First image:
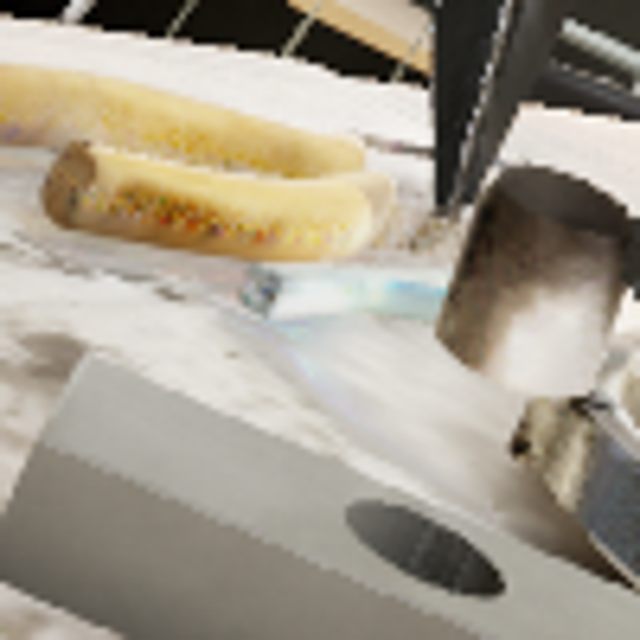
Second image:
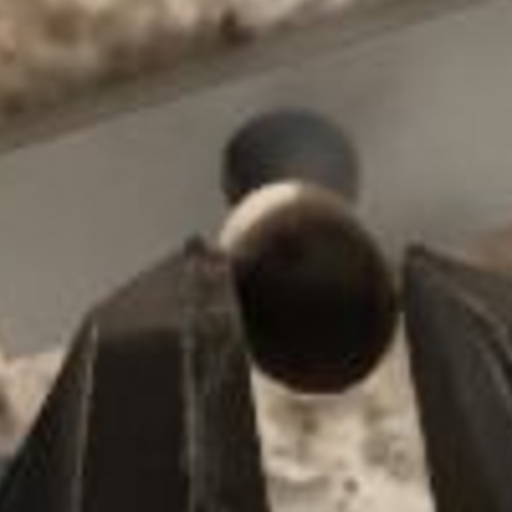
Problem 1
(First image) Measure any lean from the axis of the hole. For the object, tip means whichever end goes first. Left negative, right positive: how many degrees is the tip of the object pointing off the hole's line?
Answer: 5°
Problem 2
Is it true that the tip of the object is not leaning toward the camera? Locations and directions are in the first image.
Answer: Yes
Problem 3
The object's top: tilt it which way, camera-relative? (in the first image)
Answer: Away from the camera.
